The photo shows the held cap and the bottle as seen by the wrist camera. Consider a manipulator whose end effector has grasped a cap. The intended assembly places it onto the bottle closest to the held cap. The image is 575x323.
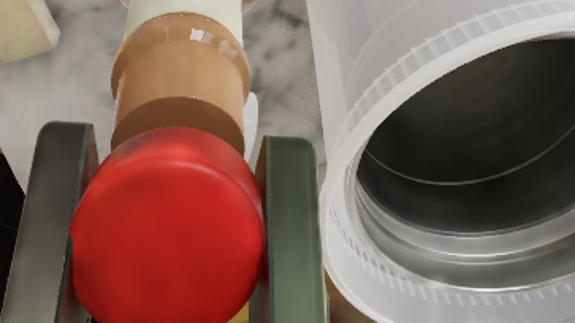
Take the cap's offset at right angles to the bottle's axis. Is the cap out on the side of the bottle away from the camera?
No
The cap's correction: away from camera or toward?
Away from the camera.
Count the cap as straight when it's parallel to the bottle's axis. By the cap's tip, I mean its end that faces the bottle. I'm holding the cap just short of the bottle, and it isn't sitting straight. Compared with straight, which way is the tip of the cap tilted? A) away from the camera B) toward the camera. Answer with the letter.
A
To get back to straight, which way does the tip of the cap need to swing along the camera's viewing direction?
Toward the camera
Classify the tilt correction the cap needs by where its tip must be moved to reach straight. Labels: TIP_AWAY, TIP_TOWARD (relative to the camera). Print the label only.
TIP_TOWARD
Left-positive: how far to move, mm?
-1 mm
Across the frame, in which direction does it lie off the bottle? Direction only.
left
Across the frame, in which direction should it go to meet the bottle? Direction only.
right
